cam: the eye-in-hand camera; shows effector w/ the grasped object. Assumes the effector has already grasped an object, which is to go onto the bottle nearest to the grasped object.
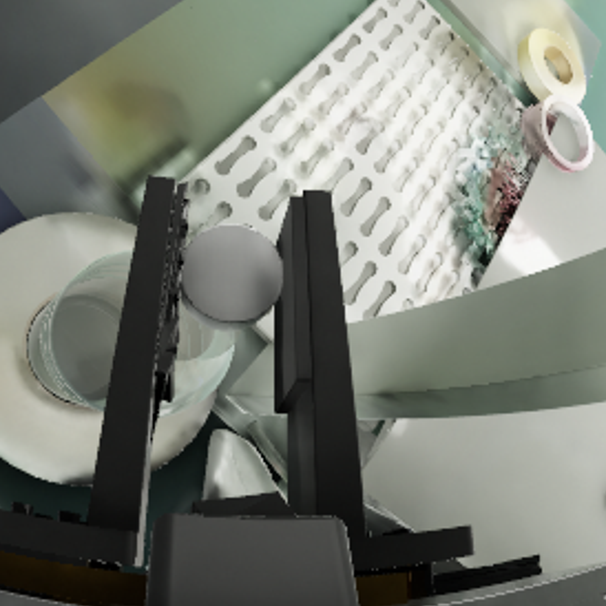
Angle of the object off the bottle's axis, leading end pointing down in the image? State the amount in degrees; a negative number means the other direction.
9

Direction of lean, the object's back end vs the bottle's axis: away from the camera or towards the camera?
towards

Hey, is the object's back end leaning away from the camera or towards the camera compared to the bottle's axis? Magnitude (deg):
14 degrees towards

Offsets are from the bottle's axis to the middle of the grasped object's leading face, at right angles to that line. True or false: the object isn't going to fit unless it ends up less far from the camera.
True

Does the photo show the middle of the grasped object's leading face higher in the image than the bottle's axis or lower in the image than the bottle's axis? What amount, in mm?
6.3 mm higher

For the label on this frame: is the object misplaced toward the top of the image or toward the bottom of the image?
Top
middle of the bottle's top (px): (202, 318)
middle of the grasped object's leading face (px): (227, 284)
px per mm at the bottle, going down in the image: 3.8
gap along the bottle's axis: 7.2 mm
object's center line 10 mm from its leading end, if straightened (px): (242, 278)
